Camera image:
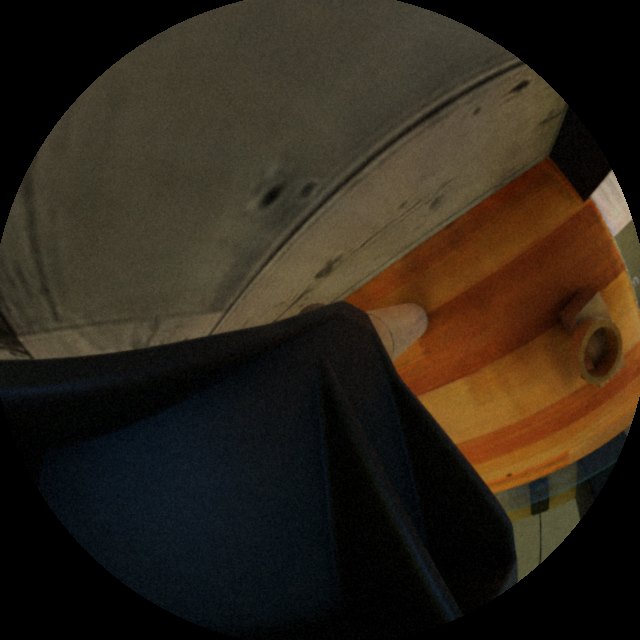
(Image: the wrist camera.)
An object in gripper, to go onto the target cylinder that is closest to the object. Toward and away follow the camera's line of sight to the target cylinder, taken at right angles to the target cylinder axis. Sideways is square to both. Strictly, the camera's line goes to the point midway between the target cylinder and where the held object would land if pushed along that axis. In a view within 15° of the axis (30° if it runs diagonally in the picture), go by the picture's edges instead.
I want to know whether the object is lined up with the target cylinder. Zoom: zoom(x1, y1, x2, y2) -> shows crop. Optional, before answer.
zoom(310, 280, 430, 400)
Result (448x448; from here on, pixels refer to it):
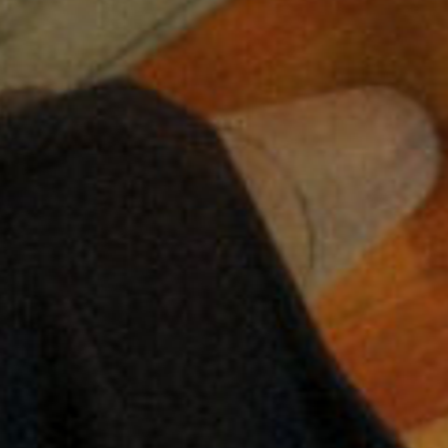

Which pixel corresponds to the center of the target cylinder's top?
[199, 242]

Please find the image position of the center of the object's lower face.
[198, 255]

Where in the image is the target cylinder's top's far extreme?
[111, 286]

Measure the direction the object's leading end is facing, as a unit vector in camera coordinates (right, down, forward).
[0.72, 0.13, 0.68]

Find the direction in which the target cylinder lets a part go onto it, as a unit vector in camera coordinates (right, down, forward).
[0.59, -0.11, 0.80]

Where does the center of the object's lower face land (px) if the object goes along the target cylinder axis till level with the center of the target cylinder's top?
[224, 241]

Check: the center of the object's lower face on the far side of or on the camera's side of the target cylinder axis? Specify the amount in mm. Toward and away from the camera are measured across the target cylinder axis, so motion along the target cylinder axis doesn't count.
camera's side, 3 mm

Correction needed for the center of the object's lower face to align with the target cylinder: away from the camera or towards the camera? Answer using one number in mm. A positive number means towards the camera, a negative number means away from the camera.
-3

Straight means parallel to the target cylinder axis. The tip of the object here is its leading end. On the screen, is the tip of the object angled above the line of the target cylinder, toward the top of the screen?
No

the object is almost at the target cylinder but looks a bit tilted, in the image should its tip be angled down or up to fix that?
its tip should be angled up.
